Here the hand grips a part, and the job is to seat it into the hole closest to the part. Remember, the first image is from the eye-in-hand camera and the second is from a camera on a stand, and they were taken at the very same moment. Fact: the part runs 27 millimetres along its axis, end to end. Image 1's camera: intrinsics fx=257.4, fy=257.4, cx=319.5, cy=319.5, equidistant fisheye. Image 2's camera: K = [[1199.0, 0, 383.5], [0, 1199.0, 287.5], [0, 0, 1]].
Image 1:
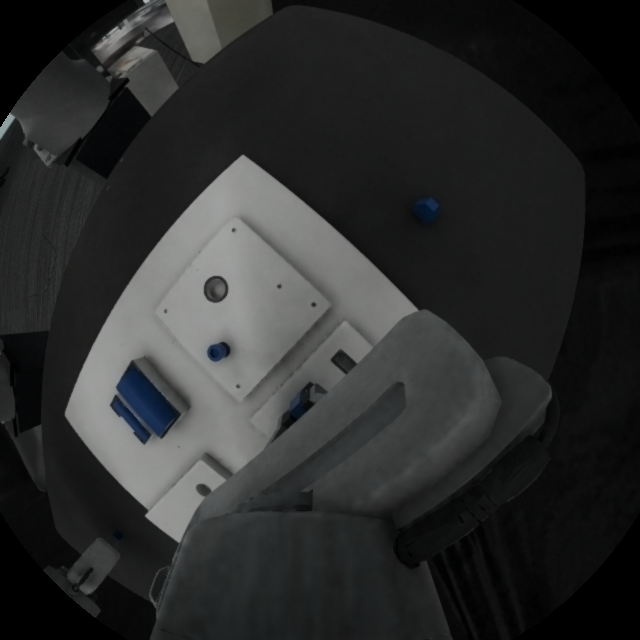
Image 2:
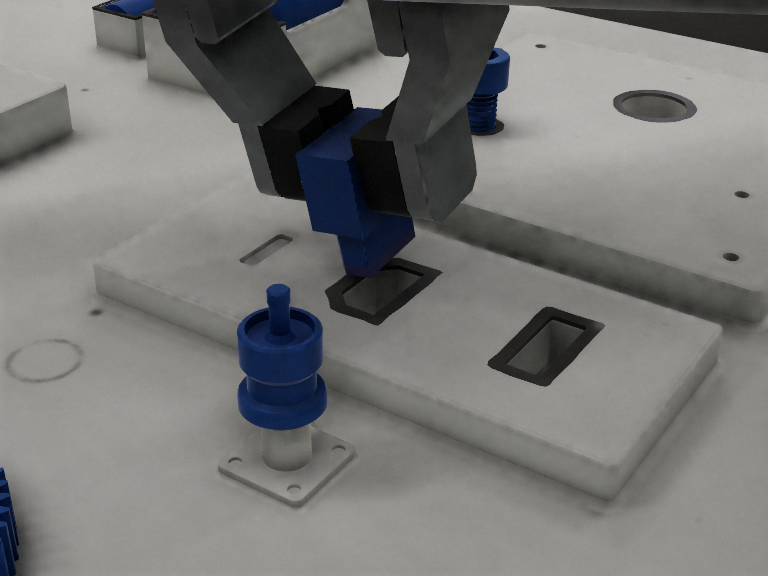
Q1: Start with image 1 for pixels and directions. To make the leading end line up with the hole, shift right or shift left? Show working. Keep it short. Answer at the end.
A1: Leading end at (307, 398), hole at (314, 397)
Gap along the axis ≈ 3.8 mm
Pushed straight in, it lands at (307, 396)
Its miss has a component of 7.7 px left
Scale that way ≈ 1.25 px/mm
Offset = 7.7 / 1.25 = 6.2 mm
=> Right
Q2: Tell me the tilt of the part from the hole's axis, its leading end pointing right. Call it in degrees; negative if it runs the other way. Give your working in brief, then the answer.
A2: Leading end at (307, 398)
20 mm back along its center line: (305, 411)
If it were straight, that would be at (306, 407)
The difference has a component of 0.9 px left
At about 1.4 px/mm, that's 0.9 / 1.4 = 0.6 mm
Its rear end leans asin(0.6 / 20) = 2° that way, so its leading end points right
=> 2
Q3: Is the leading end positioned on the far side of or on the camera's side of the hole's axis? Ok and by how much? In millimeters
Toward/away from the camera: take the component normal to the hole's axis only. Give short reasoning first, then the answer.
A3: Image 1: leading end at (307, 398), hole at (314, 397)
Image 2: leading end at (377, 254), hole at (378, 286)
Let g be the gap along the axis, d the offset away from image 1's camera, and s the offset to the right in image 1
s ≈ -6.2 mm
In image 1 it looks 0.3 mm out along the axis: 0.32 g + 0.94 d + 0.04 s = 0.3
In image 2 it looks 6.5 mm out along the axis: 0.85 g - 0.09 d - 0.51 s = 6.5
Solving: g = 3.9 mm, d = -0.7 mm
=> Camera's side, 0.7 mm
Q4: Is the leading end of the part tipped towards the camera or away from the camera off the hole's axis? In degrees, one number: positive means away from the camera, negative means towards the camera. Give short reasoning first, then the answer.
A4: If it were straight, the part would be seen about 19° from end-on
It's seen about 30° from end-on
Its rear end leans 30 - 19 = 11° away from the camera, so its leading end points towards the camera
=> -11
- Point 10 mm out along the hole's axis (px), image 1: (315, 401)
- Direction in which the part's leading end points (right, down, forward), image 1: [0.00, -0.21, 0.98]
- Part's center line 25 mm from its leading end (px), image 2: (354, 141)
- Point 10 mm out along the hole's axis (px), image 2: (379, 242)
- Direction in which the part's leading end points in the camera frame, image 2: [0.17, 0.84, 0.51]
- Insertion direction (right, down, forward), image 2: [-0.01, 0.85, 0.52]
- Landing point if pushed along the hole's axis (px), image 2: (377, 270)
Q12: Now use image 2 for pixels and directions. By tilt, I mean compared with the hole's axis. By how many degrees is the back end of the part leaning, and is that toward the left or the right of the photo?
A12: 11°, toward the left.
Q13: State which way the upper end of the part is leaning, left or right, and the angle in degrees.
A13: Left, 11 degrees
